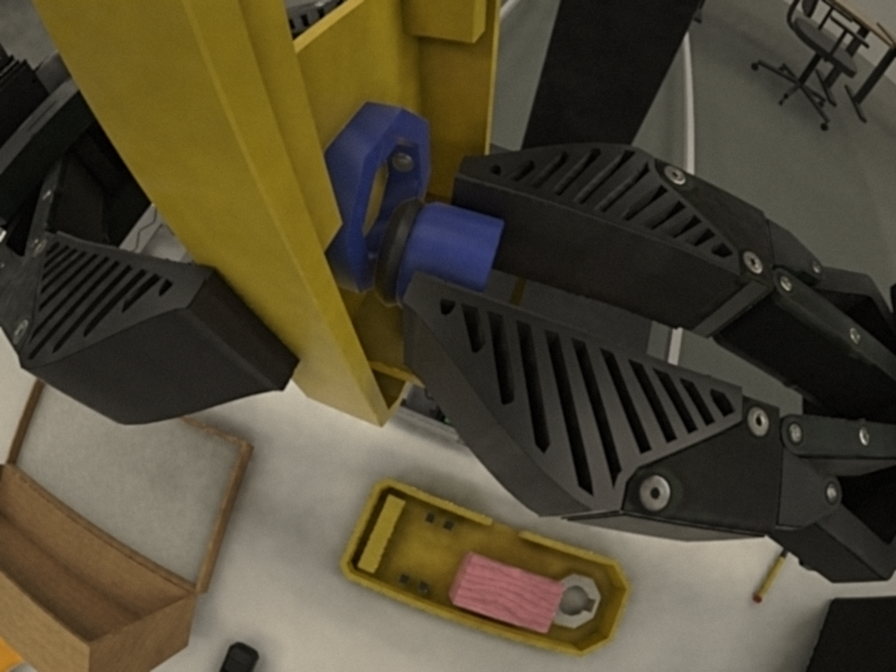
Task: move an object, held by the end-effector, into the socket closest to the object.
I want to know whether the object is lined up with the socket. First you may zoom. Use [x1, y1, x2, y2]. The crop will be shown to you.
[190, 50, 560, 420]
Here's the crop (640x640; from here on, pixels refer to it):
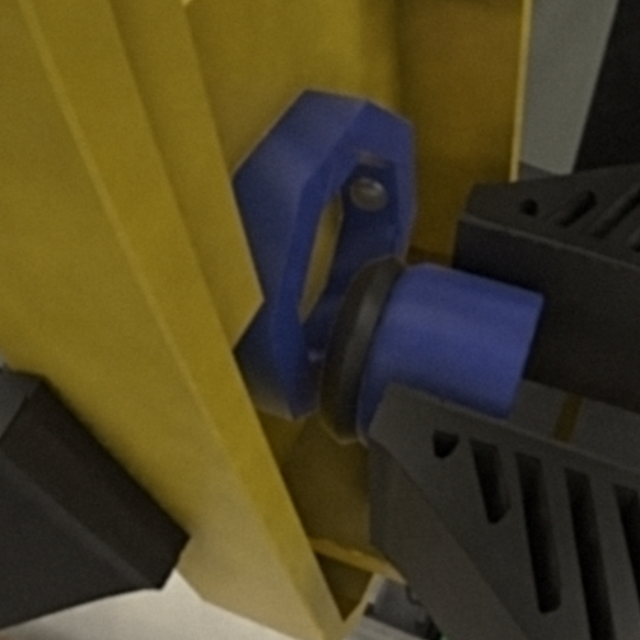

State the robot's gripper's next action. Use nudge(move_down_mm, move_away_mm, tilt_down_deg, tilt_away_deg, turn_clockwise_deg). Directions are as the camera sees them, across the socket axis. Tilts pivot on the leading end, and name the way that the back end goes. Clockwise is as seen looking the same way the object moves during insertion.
nudge(-8.9, 1.6, 0, -7, 0)

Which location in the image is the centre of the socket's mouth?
(354, 264)

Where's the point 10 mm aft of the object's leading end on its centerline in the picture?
(433, 367)

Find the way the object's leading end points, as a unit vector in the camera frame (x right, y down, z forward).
[-0.96, -0.29, 0.04]

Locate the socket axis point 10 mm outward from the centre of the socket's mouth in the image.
(435, 285)

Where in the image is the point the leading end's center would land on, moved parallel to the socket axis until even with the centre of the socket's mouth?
(328, 338)
